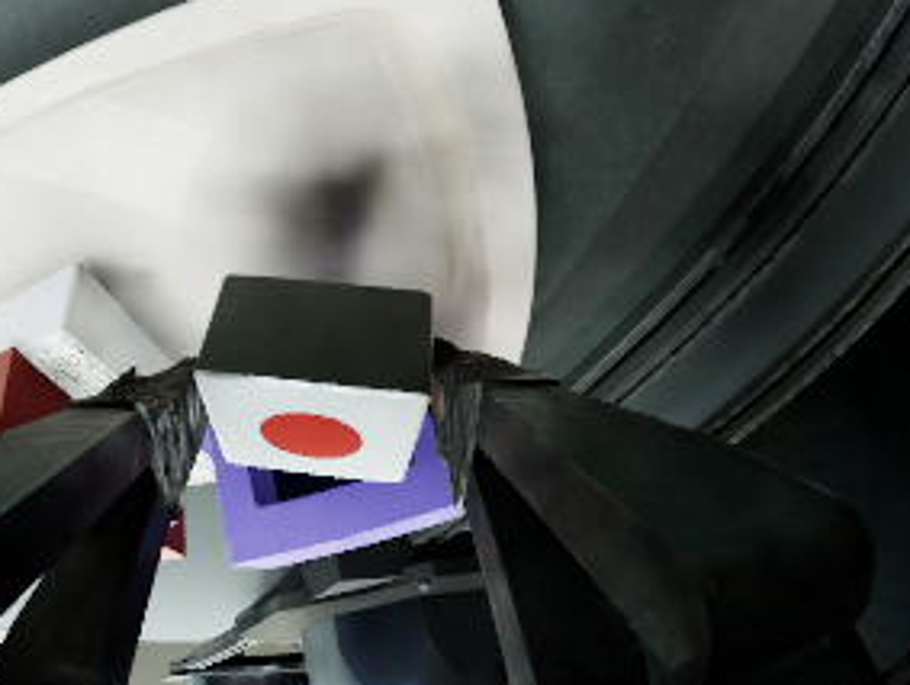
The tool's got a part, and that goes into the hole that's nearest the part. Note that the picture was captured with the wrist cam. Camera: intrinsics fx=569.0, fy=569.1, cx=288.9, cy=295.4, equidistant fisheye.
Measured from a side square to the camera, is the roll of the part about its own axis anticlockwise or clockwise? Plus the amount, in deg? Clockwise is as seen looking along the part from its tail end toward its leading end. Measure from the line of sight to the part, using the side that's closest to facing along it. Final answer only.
11° clockwise

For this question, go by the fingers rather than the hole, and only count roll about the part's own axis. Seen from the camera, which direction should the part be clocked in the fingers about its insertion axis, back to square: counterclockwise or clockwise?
counterclockwise

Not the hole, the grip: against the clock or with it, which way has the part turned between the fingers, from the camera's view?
with

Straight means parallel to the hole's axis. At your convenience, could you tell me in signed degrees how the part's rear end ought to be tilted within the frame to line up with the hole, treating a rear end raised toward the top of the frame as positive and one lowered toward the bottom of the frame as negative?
-13°

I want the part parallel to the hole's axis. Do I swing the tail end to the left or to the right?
left

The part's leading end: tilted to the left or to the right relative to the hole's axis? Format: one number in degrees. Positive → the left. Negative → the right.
11

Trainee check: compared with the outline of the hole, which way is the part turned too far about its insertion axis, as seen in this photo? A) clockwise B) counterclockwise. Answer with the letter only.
A

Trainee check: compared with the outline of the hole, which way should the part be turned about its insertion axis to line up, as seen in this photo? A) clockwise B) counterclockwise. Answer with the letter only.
B

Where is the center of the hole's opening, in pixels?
(323, 444)

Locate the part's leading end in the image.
(319, 432)

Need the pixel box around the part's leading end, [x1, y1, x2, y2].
[225, 383, 409, 484]

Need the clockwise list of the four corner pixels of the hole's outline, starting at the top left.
(238, 424), (388, 378), (415, 464), (256, 509)

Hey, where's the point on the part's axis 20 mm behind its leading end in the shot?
(316, 382)

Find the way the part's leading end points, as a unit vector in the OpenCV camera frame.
[0.07, 0.65, 0.76]

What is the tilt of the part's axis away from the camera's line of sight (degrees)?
27

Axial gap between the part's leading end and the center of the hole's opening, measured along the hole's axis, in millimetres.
Hard to tell from this far: roughly 6 to 20 mm. A closer look would help.

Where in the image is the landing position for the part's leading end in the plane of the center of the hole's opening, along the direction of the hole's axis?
(331, 444)
